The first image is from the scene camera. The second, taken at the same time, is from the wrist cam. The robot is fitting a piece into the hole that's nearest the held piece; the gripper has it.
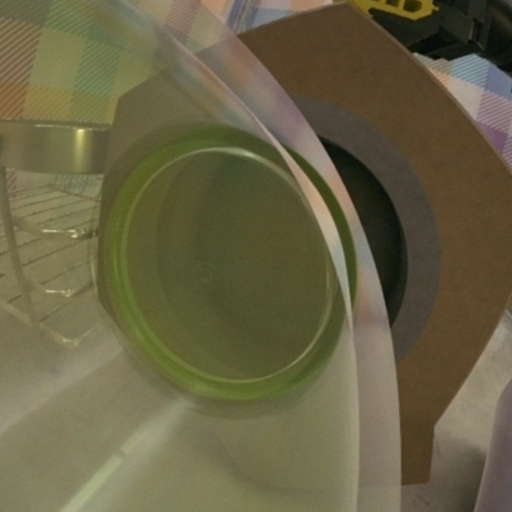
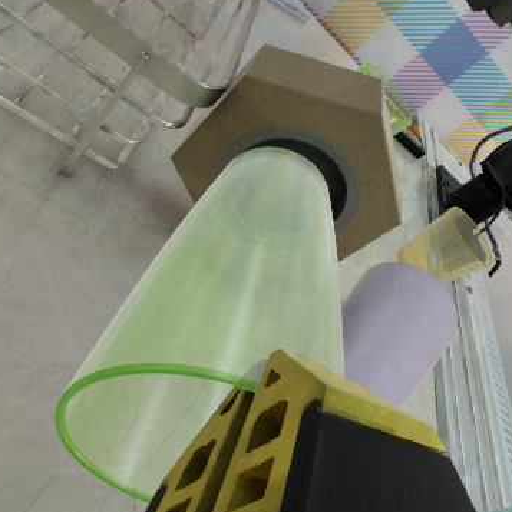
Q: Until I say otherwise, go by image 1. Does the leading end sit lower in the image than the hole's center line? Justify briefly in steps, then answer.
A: Leading end at (214, 271), hole at (265, 268)
Gap along the axis ≈ 12.4 mm
Pushed straight in, it lands at (239, 256)
Its miss has a component of 10.3 px up in the image
Scale that way ≈ 4.03 px/mm
Offset = 10.3 / 4.03 = 2.6 mm
=> no

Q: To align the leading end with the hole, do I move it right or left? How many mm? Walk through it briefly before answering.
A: Leading end at (214, 271), hole at (265, 268)
Gap along the axis ≈ 12.4 mm
Pushed straight in, it lands at (239, 256)
Its miss has a component of 25.7 px left
Scale that way ≈ 3.84 px/mm
Offset = 25.7 / 3.84 = 6.7 mm
=> right, 6.7 mm

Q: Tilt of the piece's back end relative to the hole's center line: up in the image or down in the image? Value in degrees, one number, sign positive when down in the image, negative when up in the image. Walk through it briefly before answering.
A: Leading end at (214, 271)
30 mm back along its center line: (109, 323)
If it were straight, that would be at (112, 336)
The difference has a component of 13.4 px up in the image
At about 7.04 px/mm, that's 13.4 / 7.04 = 1.9 mm
Its back end leans asin(1.9 / 30) = 4° that way, so its leading end points down in the image
=> -4

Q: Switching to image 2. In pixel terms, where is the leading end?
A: (274, 196)

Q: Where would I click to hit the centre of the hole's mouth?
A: (287, 191)

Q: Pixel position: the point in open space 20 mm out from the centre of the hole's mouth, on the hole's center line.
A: (281, 213)

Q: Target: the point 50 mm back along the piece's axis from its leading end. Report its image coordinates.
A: (257, 256)

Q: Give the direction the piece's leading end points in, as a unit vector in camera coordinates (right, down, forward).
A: [0.11, -0.61, 0.79]

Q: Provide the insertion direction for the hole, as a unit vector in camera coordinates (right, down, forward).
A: [0.14, -0.65, 0.75]

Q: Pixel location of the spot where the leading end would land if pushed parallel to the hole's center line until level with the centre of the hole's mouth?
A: (278, 182)

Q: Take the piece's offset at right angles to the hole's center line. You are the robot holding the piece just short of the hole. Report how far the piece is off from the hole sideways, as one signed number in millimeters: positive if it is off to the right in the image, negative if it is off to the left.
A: -6.0 mm

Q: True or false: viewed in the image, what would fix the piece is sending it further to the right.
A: True
